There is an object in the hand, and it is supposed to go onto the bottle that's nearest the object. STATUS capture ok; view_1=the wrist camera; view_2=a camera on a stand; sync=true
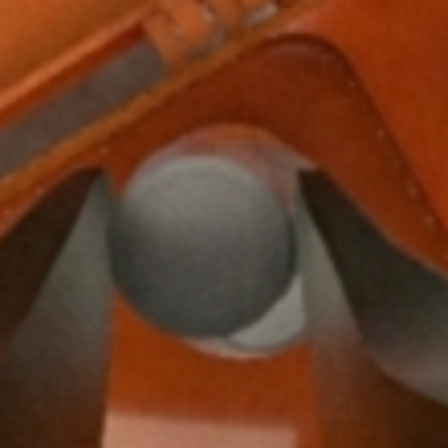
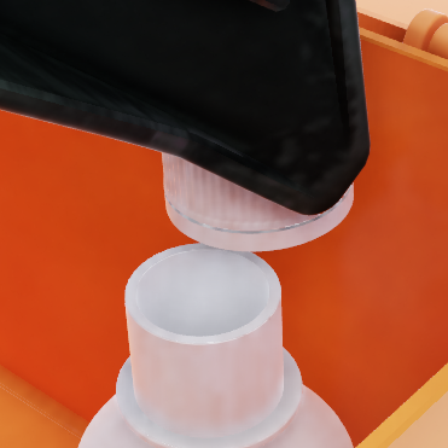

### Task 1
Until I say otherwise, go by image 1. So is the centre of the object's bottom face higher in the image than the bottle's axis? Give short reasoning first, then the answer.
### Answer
Leading end at [204, 226], bottle at [260, 291]
Gap along the axis ≈ 6.8 mm
Pushed straight on, it lands at [202, 219]
Its miss has a component of 71.9 px up in the image
Scale that way ≈ 5.85 px/mm
Offset = 71.9 / 5.85 = 12.3 mm
=> Yes
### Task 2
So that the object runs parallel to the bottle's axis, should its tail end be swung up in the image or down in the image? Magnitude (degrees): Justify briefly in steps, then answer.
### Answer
Leading end at [204, 226]
20 mm back along its center line: [200, 250]
If it were straight, that would be at [208, 248]
The difference has a component of 1.8 px down in the image
At about 6.96 px/mm, that's 1.8 / 6.96 = 0.3 mm
Its tail end leans asin(0.3 / 20) = 1° that way, so its leading end points up in the image
=> 1 deg up
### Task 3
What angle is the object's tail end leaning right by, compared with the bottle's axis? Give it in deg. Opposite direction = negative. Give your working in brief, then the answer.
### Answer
Leading end at [204, 226]
20 mm back along its center line: [200, 250]
If it were straight, that would be at [208, 248]
The difference has a component of 8.9 px left
At about 7.03 px/mm, that's 8.9 / 7.03 = 1.3 mm
Its tail end leans asin(1.3 / 20) = 4° that way, so its leading end points right
=> -4
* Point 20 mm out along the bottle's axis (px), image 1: [272, 320]
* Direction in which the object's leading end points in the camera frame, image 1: [0.05, -0.06, 1.00]
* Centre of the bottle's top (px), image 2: [202, 291]
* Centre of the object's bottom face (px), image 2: [259, 198]
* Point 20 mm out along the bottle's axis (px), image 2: [195, 180]
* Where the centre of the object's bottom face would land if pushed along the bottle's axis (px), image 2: [260, 233]
